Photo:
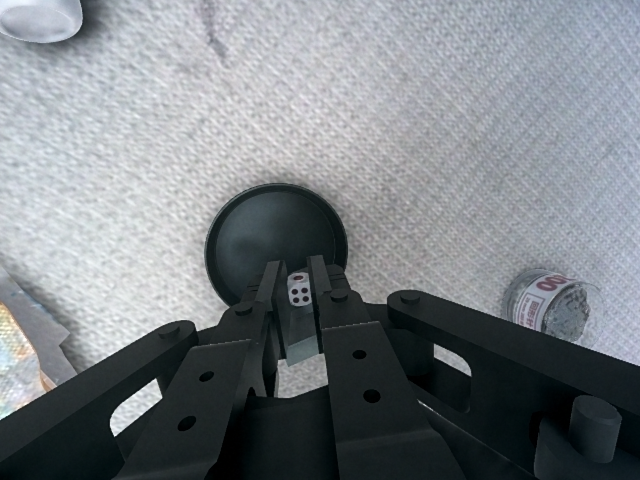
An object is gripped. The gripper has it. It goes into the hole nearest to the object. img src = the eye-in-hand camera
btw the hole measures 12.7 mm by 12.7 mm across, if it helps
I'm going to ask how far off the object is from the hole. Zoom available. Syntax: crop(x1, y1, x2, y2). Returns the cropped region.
crop(260, 270, 360, 370)
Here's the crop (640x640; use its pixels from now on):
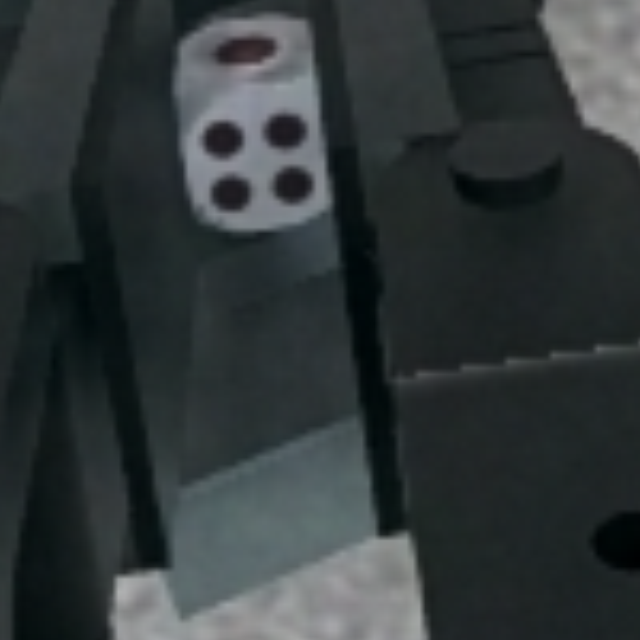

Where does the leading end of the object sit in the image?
(266, 189)

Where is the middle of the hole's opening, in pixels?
(279, 221)

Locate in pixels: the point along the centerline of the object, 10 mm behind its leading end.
(248, 63)

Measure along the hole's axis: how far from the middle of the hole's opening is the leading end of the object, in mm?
3.0 mm

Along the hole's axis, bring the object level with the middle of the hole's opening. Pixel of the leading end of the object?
(276, 220)

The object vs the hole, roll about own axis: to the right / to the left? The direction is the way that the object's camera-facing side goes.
left

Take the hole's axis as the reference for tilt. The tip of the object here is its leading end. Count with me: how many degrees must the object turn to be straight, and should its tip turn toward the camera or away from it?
8.5 degrees, away from the camera.

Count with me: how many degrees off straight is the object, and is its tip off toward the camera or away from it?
8.5 degrees, toward the camera.

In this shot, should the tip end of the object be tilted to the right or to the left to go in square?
It should be tilted to the right.

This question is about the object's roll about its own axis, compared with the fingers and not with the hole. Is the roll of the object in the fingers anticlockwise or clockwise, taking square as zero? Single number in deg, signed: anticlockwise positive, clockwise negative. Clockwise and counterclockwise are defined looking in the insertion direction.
0.3

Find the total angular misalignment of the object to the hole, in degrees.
11.8 deg
